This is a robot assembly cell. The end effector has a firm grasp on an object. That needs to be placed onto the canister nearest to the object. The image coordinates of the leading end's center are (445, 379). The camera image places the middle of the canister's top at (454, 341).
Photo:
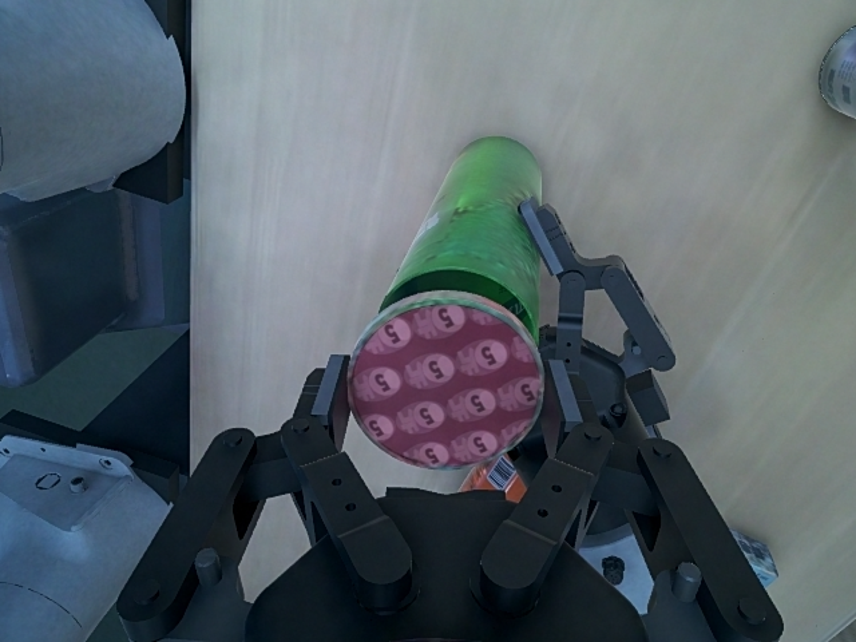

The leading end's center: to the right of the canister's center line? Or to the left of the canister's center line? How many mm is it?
Right, 0.3 mm
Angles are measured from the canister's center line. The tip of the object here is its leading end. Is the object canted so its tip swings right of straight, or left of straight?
Left
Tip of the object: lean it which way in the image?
Right
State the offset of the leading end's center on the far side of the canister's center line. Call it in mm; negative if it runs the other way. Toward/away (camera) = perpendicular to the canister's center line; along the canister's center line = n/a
+0.9
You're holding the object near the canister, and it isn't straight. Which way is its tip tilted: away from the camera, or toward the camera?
away
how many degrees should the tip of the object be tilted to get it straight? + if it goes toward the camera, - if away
+8.5°
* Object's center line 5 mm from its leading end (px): (445, 386)
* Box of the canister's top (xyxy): [375, 266, 538, 405]
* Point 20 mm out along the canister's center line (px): (447, 369)
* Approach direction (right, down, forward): [0.19, -0.51, 0.84]
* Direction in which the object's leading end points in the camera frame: [0.02, -0.41, 0.91]
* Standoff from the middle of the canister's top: 24.9 mm
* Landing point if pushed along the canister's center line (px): (455, 343)
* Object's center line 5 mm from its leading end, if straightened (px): (443, 387)
